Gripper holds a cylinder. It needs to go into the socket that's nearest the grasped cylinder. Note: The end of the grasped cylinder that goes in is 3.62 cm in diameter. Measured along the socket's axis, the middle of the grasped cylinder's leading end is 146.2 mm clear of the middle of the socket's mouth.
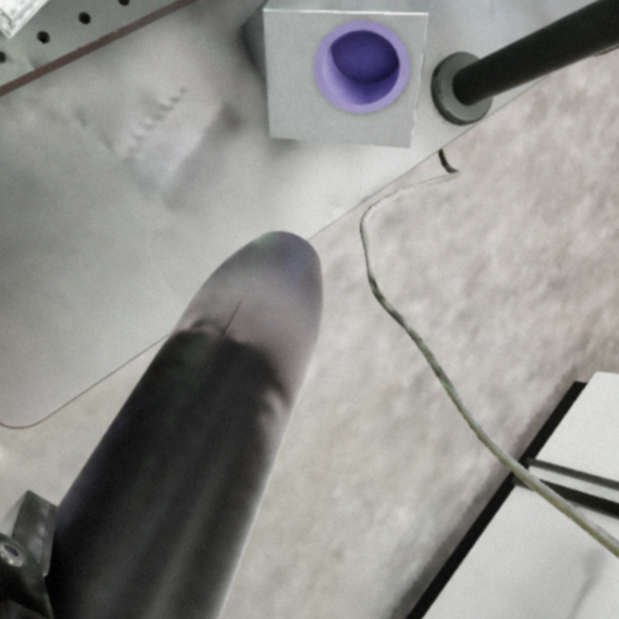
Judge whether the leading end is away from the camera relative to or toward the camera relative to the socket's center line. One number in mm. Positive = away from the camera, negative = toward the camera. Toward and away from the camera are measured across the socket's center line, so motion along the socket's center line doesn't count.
0
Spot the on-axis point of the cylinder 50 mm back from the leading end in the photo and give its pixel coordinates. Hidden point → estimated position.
(235, 360)
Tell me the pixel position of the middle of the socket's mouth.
(360, 69)
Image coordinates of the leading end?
(285, 260)
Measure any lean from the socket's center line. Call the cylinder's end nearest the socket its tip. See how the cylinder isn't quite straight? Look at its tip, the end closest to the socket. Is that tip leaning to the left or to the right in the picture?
Right
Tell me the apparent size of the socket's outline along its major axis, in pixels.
77 px
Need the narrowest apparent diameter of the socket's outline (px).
74 px
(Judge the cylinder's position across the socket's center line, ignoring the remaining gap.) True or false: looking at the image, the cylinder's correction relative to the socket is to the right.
True
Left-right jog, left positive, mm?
-3 mm
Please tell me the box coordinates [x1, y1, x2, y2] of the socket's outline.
[322, 30, 399, 104]
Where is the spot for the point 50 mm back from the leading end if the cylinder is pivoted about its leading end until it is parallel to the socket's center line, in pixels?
(243, 376)
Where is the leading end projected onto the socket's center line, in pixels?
(293, 264)
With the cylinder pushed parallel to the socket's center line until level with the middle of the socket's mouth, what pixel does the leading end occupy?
(354, 66)
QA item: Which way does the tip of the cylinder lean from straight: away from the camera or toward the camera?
The tip leans 6° away from the camera.
